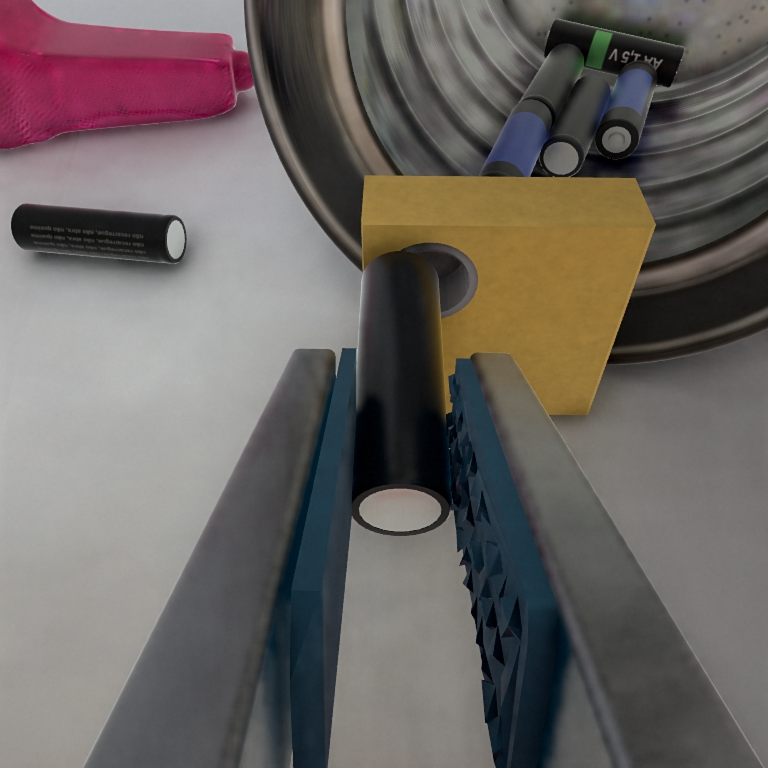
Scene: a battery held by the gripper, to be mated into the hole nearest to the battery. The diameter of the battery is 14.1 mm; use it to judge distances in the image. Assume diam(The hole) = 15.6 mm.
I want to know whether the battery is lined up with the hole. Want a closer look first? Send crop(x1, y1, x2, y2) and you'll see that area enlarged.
crop(270, 140, 630, 500)
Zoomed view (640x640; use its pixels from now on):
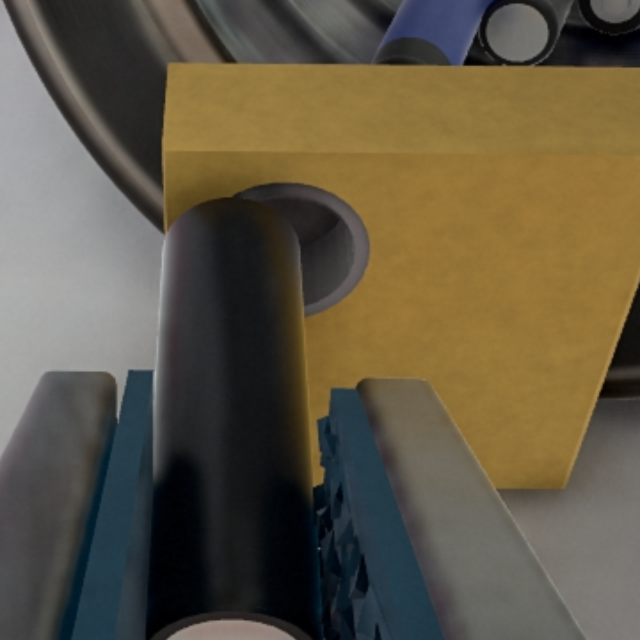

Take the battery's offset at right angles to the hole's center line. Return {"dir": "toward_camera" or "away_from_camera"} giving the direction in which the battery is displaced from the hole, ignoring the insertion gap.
{"dir": "toward_camera"}

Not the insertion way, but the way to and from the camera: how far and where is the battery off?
3 mm too close to the camera

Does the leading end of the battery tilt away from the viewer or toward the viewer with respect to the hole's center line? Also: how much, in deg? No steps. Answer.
0°

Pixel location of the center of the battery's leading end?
(231, 241)

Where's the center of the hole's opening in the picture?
(281, 255)

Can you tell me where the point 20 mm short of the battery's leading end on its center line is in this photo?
(231, 376)

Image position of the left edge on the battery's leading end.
(166, 242)

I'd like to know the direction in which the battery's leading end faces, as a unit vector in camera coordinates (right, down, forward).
[0.02, -0.74, 0.67]

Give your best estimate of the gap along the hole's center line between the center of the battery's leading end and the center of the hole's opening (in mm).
1

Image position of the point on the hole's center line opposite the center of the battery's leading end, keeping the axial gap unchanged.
(281, 260)

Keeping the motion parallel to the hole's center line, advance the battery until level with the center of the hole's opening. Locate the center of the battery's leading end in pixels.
(231, 235)

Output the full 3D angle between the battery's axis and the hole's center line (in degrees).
0

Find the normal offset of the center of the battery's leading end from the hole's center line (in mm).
6
